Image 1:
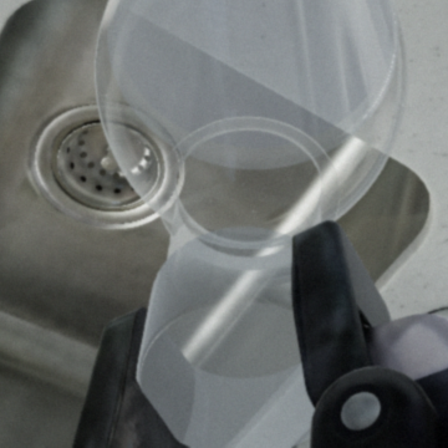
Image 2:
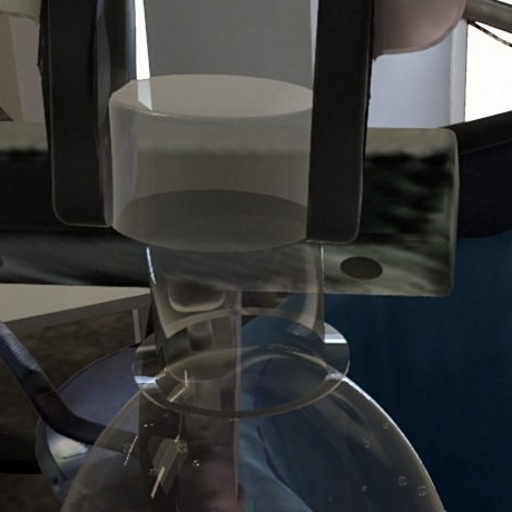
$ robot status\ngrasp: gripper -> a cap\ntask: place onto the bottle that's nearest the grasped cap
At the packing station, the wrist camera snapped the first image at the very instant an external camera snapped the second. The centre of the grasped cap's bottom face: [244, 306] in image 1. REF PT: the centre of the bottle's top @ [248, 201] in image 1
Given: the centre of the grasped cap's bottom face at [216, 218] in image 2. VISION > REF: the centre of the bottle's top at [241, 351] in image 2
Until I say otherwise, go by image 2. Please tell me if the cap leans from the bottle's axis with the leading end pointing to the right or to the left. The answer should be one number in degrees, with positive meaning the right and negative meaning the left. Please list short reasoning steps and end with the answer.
Leading end at [216, 218]
10 mm back along its center line: [216, 149]
If it were straight, that would be at [211, 150]
The difference has a component of 5.0 px to the right
At about 7.28 px/mm, that's 5.0 / 7.28 = 0.7 mm
Its back end leans asin(0.7 / 10) = 4° that way, so its leading end points to the left
Final answer: -4
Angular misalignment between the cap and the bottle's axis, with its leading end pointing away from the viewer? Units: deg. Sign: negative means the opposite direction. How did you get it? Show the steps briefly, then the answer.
If it were straight, the cap would be seen about 69° from end-on
It's seen about 73° from end-on
Its back end leans 73 - 69 = 4° away from the viewer, so its leading end points toward the viewer
Final answer: -4
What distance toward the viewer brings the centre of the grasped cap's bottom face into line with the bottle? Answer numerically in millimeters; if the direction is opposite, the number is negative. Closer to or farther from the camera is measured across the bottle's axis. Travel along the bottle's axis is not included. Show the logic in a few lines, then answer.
Image 2: leading end at [216, 218], bottle at [241, 351]
Image 1: leading end at [244, 306], bottle at [248, 201]
Let g be the gap along the axis, d the offset away from image 2's camera, and s the offset to the right in image 2
s ≈ -2.4 mm
In image 2 it looks 19.2 mm out along the axis: 0.88 g + 0.47 d = 19.2
In image 1 it looks 16.6 mm out along the axis: 0.58 g - 0.63 d - 0.51 s = 16.6
Solving: g = 23.4 mm, d = -2.9 mm
Final answer: -2.9
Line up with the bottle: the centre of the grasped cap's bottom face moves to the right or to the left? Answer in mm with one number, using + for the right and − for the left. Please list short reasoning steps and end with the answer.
Leading end at [216, 218], bottle at [241, 351]
Gap along the axis ≈ 23.2 mm
Pushed straight on, it lands at [225, 361]
Its miss has a component of 16.2 px to the left
Scale that way ≈ 6.63 px/mm
Offset = 16.2 / 6.63 = 2.4 mm
Final answer: 2.4
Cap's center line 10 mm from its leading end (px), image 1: [243, 347]
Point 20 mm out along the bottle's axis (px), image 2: [234, 230]
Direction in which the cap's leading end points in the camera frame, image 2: [-0.06, 0.93, 0.37]
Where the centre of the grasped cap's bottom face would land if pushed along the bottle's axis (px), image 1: [247, 218]
